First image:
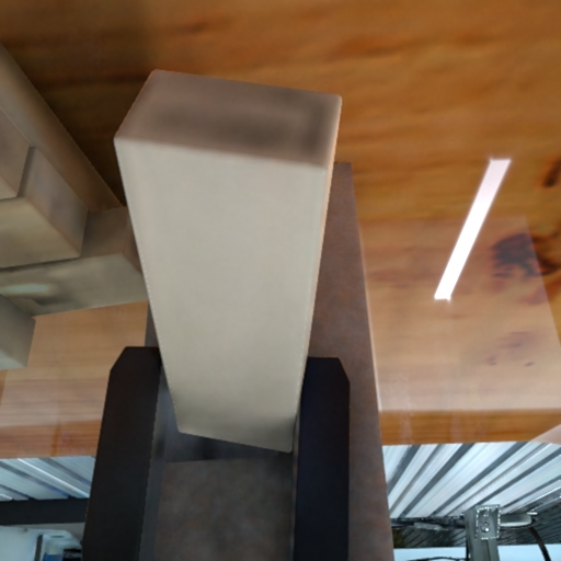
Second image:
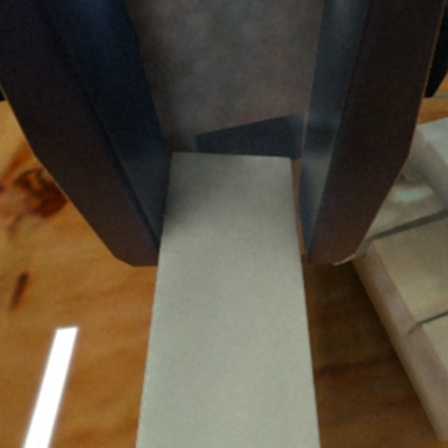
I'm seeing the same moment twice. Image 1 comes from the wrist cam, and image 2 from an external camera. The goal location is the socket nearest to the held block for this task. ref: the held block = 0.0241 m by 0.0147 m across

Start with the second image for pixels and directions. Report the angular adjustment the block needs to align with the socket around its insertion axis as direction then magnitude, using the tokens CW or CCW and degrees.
CCW 11
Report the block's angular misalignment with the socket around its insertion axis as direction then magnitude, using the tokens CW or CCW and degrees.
CW 11
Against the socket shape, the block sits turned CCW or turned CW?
CW
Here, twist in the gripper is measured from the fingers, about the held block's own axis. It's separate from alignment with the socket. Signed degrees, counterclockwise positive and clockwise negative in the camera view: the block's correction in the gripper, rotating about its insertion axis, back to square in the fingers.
10°
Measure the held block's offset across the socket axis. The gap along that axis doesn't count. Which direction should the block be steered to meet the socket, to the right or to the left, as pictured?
It should be steered to the right.
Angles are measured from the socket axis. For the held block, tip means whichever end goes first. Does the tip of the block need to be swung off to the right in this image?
No.
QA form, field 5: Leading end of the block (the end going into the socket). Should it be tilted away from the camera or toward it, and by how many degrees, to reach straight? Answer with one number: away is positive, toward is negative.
9°
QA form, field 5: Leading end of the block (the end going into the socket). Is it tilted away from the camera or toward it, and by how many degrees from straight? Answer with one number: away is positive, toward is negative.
-9°
